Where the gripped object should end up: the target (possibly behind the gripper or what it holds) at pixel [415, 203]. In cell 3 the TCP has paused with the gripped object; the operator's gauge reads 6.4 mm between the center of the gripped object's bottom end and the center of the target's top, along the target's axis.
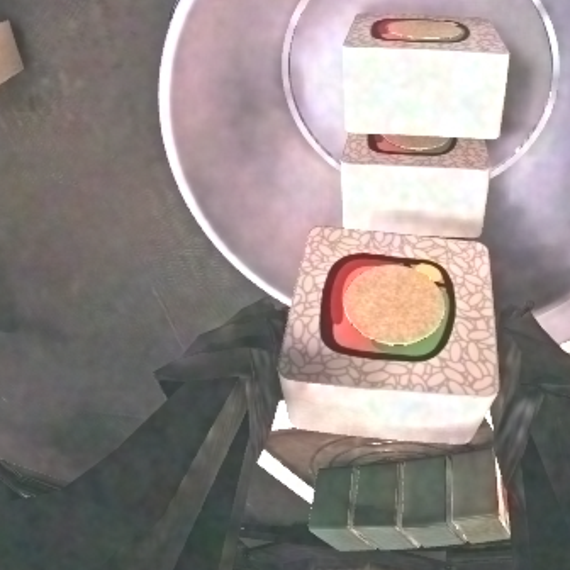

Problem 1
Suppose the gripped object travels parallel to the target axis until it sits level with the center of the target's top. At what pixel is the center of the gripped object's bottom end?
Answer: (402,172)
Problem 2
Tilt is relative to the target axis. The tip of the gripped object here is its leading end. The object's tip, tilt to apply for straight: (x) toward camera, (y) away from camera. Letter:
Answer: y
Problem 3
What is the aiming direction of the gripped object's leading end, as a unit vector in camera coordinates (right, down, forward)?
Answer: [0.07, -0.67, 0.74]
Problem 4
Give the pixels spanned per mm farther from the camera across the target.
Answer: 3.3
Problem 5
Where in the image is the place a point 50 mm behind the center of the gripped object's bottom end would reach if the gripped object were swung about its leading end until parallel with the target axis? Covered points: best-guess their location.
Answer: (389,357)
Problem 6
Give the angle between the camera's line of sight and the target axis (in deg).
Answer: 34°
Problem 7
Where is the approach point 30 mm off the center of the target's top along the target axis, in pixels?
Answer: (413,284)
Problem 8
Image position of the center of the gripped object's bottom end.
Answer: (401,186)
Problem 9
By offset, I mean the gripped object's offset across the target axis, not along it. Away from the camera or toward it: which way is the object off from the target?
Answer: toward
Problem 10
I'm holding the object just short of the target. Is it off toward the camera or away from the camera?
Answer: It's off toward the camera.
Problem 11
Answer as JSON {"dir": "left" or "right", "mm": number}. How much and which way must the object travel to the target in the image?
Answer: {"dir": "right", "mm": 3.6}
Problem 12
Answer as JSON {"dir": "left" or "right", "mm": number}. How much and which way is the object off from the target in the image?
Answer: {"dir": "left", "mm": 3.6}
